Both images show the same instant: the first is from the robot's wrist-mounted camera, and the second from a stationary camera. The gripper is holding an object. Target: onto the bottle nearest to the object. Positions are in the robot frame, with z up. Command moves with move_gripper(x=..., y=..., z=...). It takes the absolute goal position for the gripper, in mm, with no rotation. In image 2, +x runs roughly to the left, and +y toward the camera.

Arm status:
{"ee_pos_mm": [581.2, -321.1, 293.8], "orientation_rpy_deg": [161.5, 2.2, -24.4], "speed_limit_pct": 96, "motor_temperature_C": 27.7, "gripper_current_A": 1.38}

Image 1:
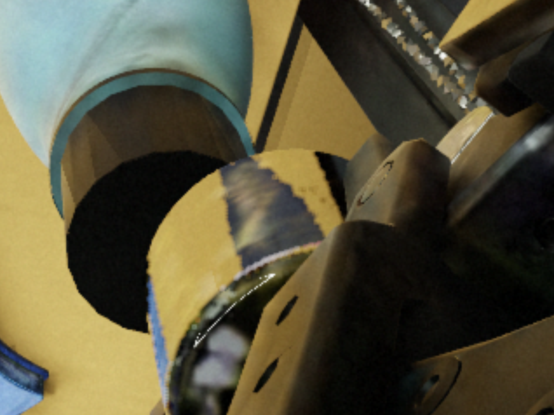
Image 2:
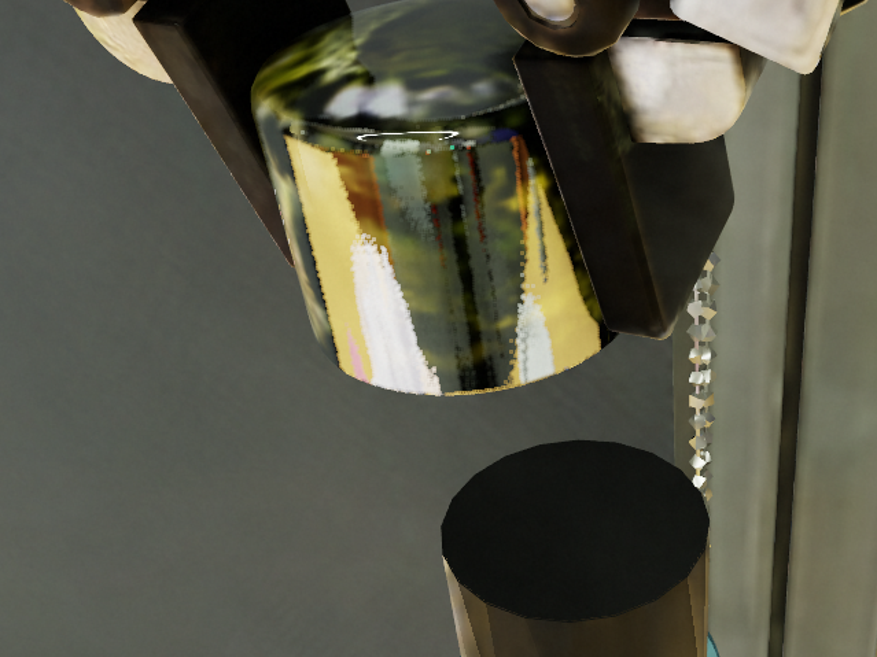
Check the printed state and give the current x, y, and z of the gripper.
[581.2, -321.1, 293.8]

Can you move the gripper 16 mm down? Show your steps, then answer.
Now at [581.2, -321.1, 293.8]
Move by [0.0, 0.0, -16.0]
x: 581.2 + 0.0 = 581.2
y: -321.1 + 0.0 = -321.1
z: 293.8 - 16.0 = 277.8
So: move_gripper(x=581.2, y=-321.1, z=277.8)

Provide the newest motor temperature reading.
27.7 C
